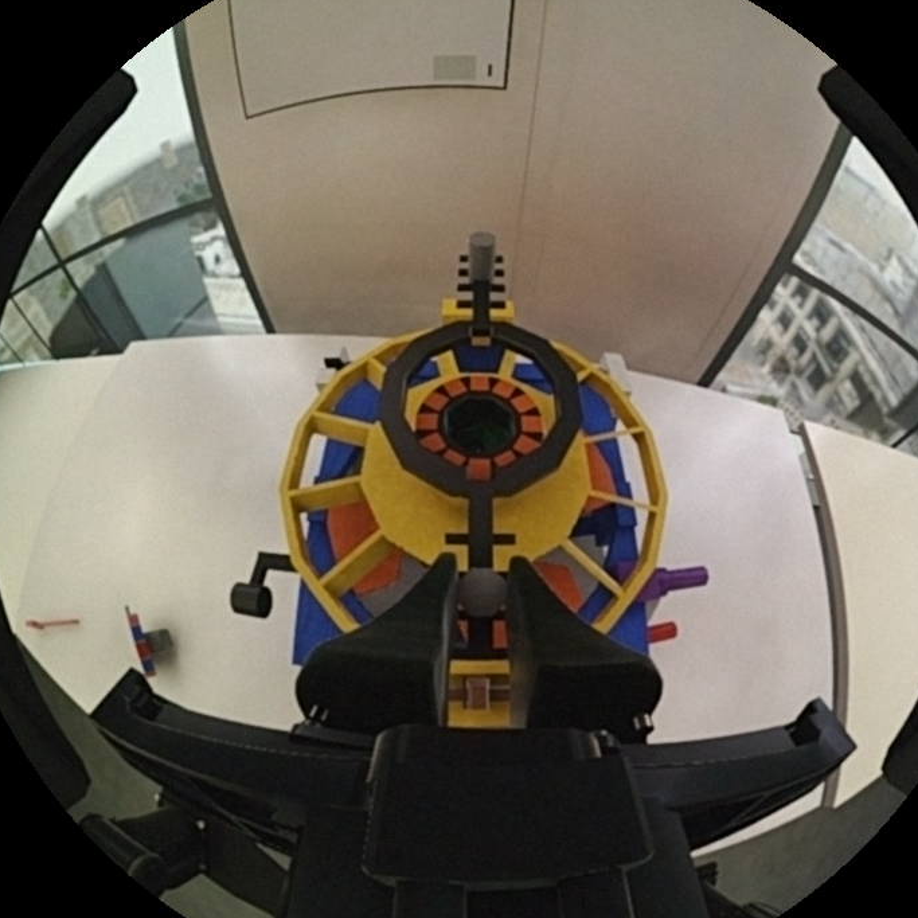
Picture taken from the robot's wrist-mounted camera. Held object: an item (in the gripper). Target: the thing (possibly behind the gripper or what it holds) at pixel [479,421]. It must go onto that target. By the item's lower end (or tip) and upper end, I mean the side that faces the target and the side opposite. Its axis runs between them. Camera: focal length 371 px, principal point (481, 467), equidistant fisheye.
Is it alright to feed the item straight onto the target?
Not yet. Swing the item's upper end 7° farther from the camera, pivoting on its lower end. Then slide it straight on.
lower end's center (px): (480, 403)
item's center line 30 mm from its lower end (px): (482, 360)
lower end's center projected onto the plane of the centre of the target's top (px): (479, 423)
